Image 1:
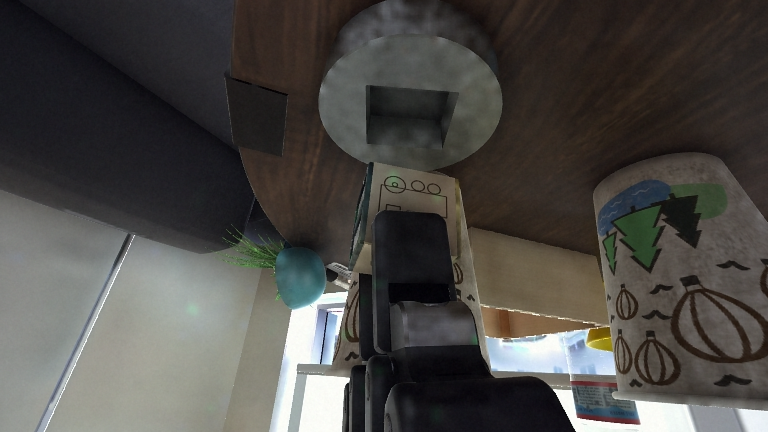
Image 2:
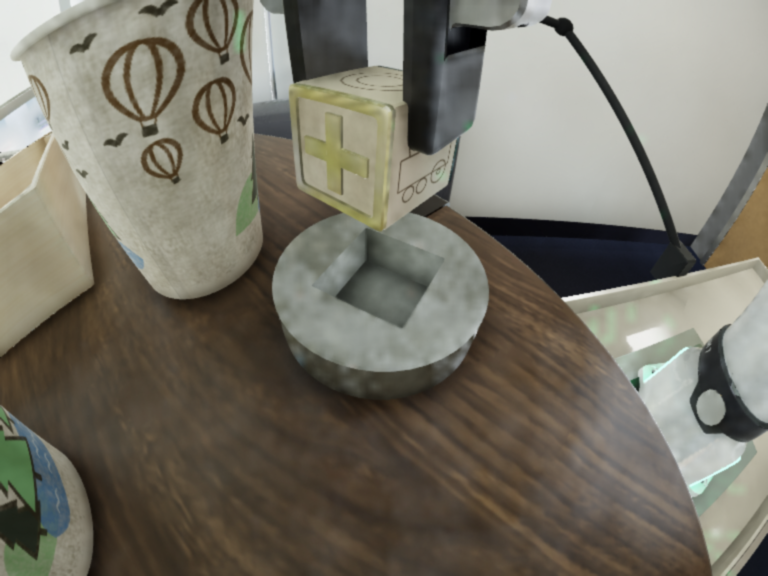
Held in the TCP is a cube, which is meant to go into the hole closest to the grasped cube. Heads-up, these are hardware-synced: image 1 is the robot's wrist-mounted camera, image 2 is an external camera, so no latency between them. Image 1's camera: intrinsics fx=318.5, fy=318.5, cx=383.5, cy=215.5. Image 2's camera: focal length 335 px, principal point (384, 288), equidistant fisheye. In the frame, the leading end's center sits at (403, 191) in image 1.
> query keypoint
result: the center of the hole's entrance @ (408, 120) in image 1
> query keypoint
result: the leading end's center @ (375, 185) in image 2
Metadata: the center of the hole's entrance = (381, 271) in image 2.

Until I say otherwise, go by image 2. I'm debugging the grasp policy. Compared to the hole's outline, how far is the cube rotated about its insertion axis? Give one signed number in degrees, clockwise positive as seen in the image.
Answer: 10°
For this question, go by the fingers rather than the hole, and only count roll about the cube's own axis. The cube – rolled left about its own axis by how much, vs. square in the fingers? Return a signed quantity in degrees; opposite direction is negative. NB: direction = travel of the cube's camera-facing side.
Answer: 0
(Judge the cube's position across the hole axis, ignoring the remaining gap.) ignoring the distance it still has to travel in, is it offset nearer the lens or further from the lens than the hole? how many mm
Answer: further from the lens, 1.7 mm
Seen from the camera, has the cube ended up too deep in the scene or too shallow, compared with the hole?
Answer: Too deep
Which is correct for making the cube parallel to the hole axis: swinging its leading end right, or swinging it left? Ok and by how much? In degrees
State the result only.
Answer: 1 deg right
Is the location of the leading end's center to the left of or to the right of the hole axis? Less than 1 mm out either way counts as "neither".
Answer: left
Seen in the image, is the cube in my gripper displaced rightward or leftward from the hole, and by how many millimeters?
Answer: Leftward, 3.0 mm
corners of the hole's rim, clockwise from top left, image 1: (365, 84), (459, 92), (441, 149), (366, 143)
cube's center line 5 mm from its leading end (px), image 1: (403, 203)
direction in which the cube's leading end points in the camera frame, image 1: [0.08, -0.88, 0.47]
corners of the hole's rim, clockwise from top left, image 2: (366, 227), (445, 258), (402, 329), (311, 285)
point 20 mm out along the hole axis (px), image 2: (384, 223)
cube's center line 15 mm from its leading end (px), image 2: (378, 134)
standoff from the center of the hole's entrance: 31.8 mm
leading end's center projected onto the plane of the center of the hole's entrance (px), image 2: (372, 267)
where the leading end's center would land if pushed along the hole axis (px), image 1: (406, 126)
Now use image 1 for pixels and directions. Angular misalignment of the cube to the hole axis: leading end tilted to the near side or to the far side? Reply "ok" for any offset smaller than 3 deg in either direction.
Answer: ok
